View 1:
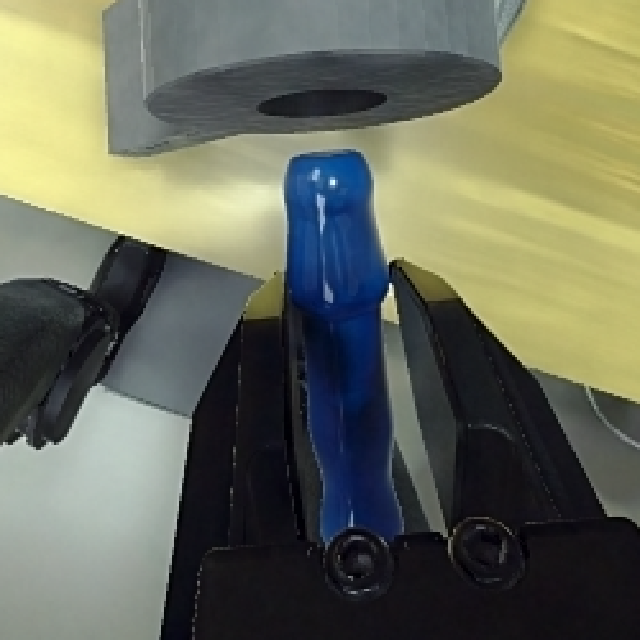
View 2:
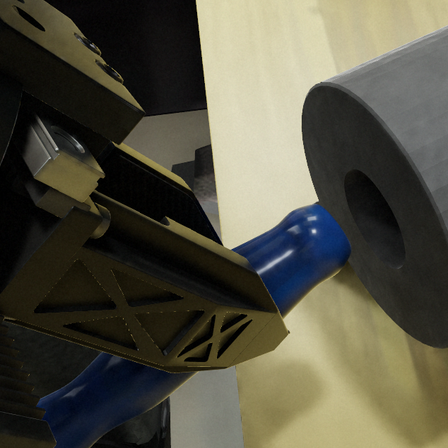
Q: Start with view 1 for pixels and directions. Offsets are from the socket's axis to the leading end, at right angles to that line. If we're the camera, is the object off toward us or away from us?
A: toward us
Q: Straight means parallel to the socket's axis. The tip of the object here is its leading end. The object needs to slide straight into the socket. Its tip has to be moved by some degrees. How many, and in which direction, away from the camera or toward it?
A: 12 degrees, away from the camera.
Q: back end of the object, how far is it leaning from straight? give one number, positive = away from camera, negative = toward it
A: +12°
